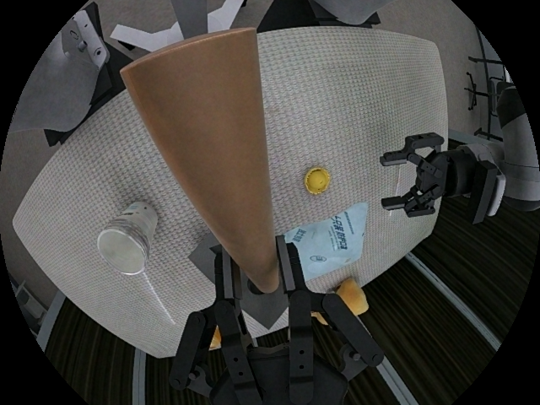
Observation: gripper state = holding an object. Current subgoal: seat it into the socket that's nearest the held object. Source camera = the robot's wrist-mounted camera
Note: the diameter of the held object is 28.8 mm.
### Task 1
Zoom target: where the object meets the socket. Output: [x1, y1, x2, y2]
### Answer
[210, 230, 310, 330]
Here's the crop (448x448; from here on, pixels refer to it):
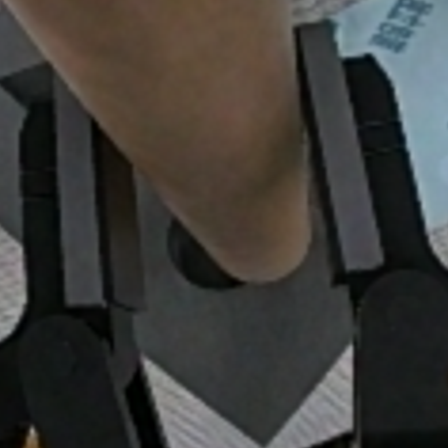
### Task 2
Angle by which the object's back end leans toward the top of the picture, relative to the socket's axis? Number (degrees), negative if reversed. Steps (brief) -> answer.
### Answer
Leading end at (259, 234)
50 mm back along its center line: (244, 200)
If it were straight, that would be at (245, 200)
The difference has a component of 0.7 px toward the top of the picture
At about 4.19 px/mm, that's 0.7 / 4.19 = 0.2 mm
Its back end leans asin(0.2 / 50) = 0° that way
So: 0
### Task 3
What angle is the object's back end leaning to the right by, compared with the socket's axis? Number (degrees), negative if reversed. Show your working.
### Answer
Leading end at (259, 234)
50 mm back along its center line: (244, 200)
If it were straight, that would be at (245, 200)
The difference has a component of 0.3 px to the left
At about 4.37 px/mm, that's 0.3 / 4.37 = 0.1 mm
Its back end leans asin(0.1 / 50) = 0° that way
So: 0
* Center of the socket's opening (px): (218, 240)
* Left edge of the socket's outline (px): (167, 239)
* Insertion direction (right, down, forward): [0.05, 0.55, 0.83]
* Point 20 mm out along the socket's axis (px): (210, 229)
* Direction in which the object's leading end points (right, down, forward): [0.06, 0.55, 0.83]
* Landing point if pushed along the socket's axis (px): (262, 240)
